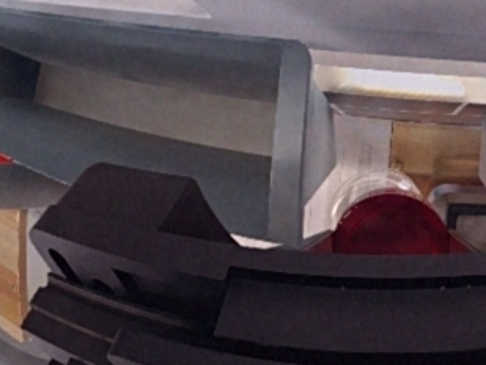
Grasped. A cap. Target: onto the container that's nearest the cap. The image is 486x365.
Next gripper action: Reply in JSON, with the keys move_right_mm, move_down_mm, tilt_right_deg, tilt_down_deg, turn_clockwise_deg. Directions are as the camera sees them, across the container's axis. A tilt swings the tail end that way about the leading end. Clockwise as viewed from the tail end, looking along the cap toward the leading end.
{"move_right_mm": -6.7, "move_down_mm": -6.4, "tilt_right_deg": -1, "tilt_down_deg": -3, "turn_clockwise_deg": 0}
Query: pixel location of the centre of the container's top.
(374, 223)
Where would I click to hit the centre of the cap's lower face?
(391, 240)
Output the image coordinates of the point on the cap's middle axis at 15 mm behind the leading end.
(390, 249)
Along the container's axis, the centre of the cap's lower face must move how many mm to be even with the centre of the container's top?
Unclear from nearly end-on: roughly 0 to 13 mm. A side view would settle it.
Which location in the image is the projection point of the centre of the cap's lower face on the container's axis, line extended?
(374, 225)
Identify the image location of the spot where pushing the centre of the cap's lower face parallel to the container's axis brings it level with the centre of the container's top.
(391, 238)
